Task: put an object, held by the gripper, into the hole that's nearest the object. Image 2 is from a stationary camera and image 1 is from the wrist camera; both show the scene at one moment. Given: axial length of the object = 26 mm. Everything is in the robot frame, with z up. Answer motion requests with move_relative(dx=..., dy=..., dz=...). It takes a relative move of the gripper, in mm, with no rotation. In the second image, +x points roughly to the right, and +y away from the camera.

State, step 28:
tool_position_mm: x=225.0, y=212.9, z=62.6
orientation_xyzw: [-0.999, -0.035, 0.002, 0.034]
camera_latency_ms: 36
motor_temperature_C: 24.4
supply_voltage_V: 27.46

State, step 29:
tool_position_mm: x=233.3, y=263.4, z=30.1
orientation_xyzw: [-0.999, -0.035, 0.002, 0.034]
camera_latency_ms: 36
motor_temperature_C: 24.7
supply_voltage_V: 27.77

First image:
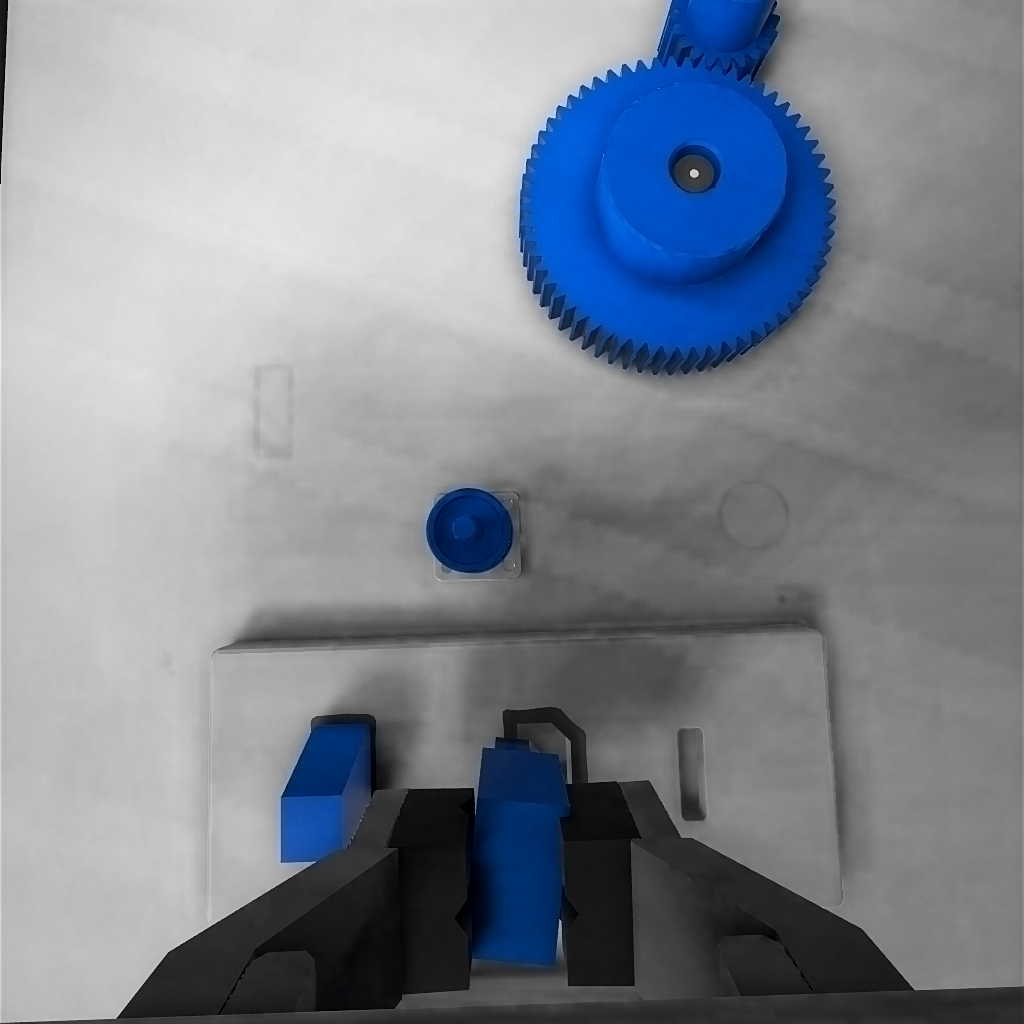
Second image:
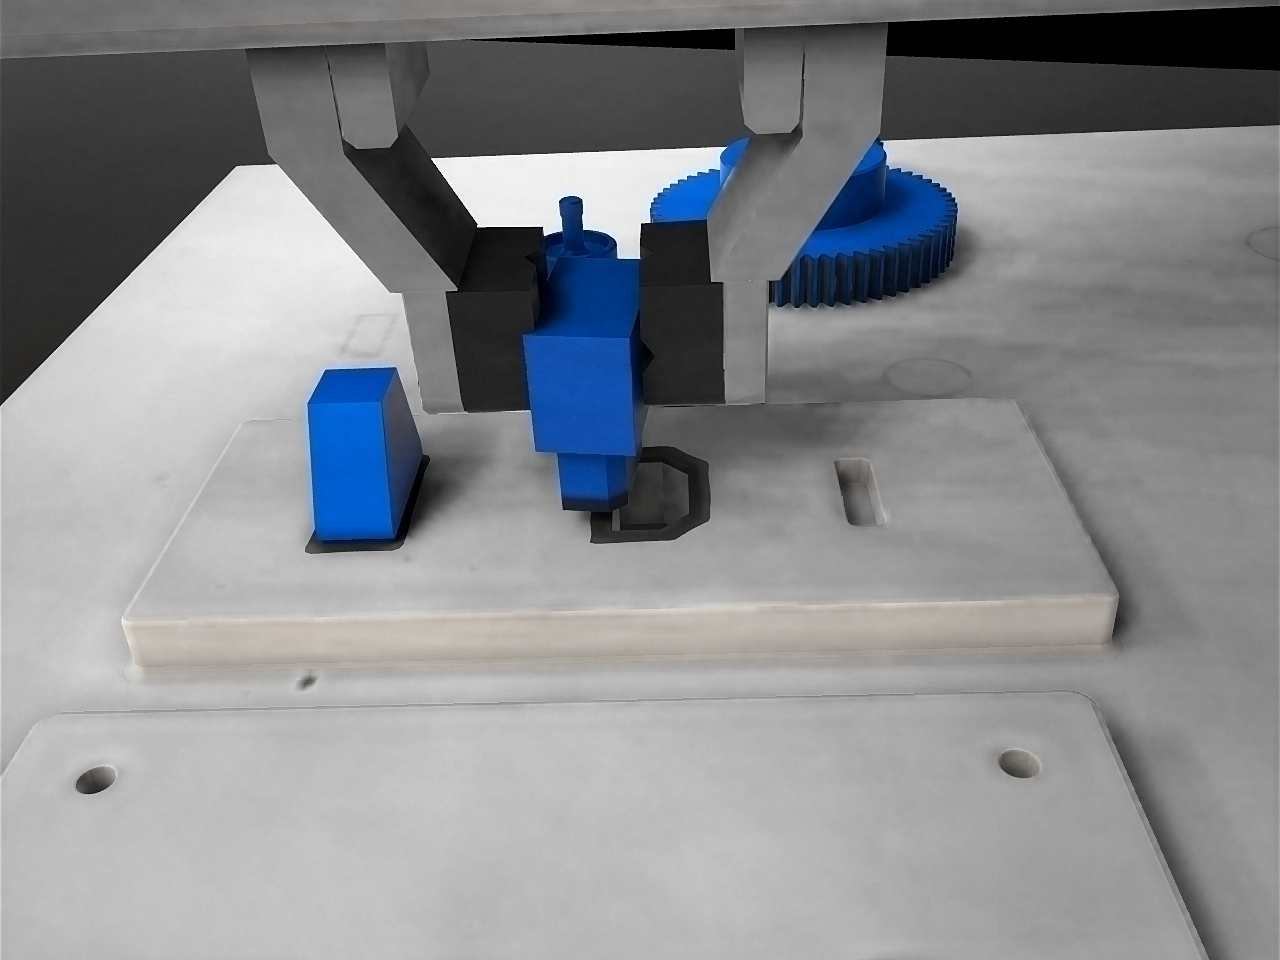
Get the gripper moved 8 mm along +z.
move_relative(dx=0.0, dy=0.0, dz=8.0)
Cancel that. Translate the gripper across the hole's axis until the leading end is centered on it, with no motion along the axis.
move_relative(dx=5.9, dy=0.8, dz=0.0)
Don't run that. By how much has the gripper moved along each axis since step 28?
x=8.3, y=50.5, z=-32.5
